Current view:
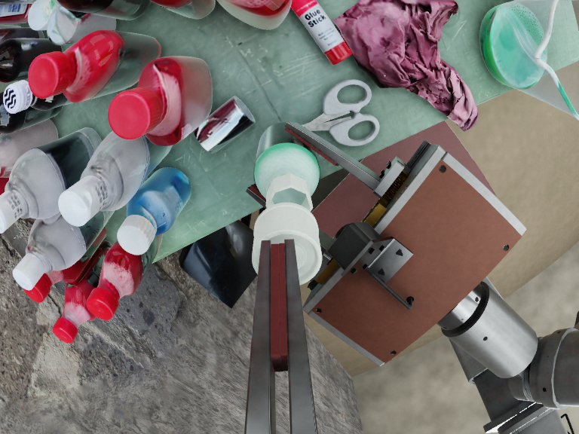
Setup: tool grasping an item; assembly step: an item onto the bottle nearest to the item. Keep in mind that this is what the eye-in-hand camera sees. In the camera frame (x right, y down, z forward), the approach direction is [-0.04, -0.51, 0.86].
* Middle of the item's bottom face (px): [286, 230]
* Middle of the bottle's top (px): [289, 206]
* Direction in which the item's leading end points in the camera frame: [-0.02, -0.45, 0.89]
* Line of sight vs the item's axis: 29.2°
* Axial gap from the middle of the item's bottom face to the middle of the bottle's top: 20.7 mm
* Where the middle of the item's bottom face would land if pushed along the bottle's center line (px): [285, 209]
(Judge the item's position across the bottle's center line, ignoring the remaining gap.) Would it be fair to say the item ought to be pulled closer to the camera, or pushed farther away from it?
pulled
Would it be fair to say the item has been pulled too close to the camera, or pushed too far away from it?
pushed
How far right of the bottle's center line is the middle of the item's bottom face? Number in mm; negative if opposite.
-2.6
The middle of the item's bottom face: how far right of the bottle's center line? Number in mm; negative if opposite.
-2.6
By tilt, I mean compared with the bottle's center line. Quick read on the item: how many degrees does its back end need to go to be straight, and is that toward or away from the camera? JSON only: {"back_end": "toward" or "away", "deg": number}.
{"back_end": "away", "deg": 4.2}
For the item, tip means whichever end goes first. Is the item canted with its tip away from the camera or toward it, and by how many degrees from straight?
Tip away from the camera, 4.2°
